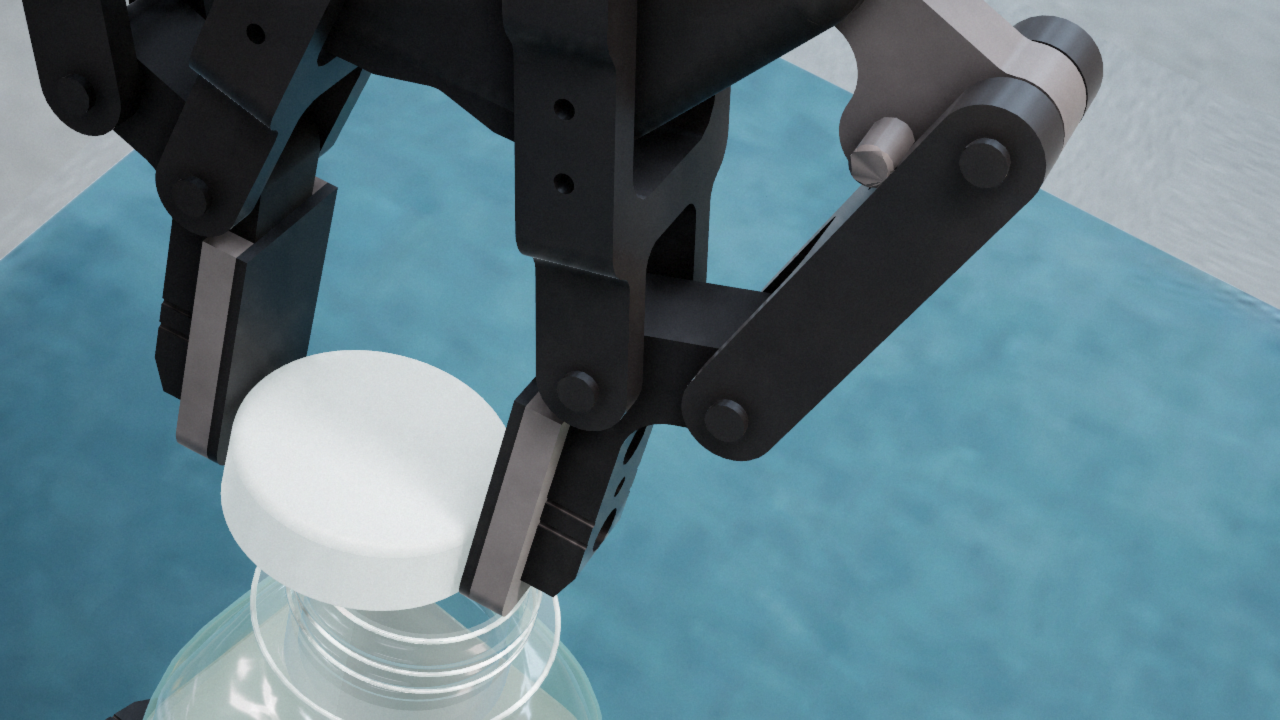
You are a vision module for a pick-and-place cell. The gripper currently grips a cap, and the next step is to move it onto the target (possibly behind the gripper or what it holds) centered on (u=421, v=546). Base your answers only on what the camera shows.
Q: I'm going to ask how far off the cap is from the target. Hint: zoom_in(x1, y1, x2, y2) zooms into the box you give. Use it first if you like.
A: zoom_in(110, 140, 690, 720)
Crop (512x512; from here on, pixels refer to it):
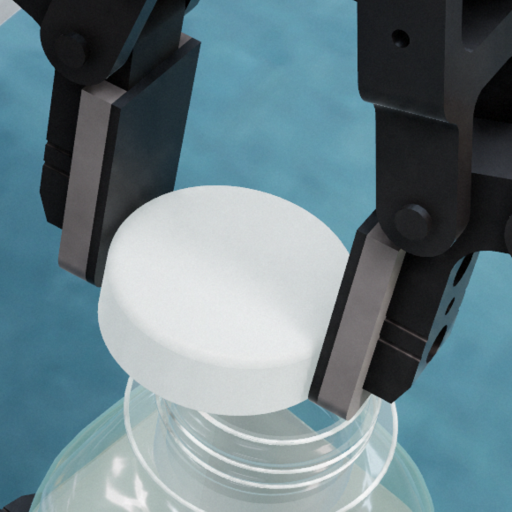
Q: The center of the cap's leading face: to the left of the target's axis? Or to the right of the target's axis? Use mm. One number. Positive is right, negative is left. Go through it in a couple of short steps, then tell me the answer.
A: Leading end at x=224, y=320, target at x=275, y=358
Gap along the axis ≈ 1.7 mm
Pushed straight on, it lands at x=223, y=327
Its miss has a component of 57.4 px left
Scale that way ≈ 6.45 px/mm
Offset = 57.4 / 6.45 = 8.9 mm
=> -8.9
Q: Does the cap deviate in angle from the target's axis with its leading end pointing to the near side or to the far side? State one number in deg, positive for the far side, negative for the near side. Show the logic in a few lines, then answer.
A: If it were straight, the cap would be seen about 40° from end-on
It's seen about 44° from end-on
Its top leans 44 - 40 = 4° to the far side, so its leading end points to the near side
=> -4
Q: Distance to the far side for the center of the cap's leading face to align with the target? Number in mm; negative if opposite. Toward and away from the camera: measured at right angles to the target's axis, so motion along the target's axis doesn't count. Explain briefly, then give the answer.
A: Leading end at x=224, y=320, target at x=275, y=358
Gap along the axis ≈ 1.7 mm
Pushed straight on, it lands at x=223, y=327
Its miss has a component of 20.5 px to the far side
Scale that way ≈ 5.01 px/mm
Offset = 20.5 / 5.01 = 4.1 mm
=> -4.1
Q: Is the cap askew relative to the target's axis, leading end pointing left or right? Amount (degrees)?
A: left, 1°
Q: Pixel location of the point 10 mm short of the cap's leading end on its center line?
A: x=234, y=275
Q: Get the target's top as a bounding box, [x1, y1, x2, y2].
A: [170, 278, 376, 444]
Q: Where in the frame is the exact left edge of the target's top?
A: x=171, y=338
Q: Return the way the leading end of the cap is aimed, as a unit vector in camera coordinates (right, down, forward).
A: [-0.24, 0.73, 0.64]
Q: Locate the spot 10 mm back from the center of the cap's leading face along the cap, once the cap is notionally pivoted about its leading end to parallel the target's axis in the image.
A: x=232, y=279
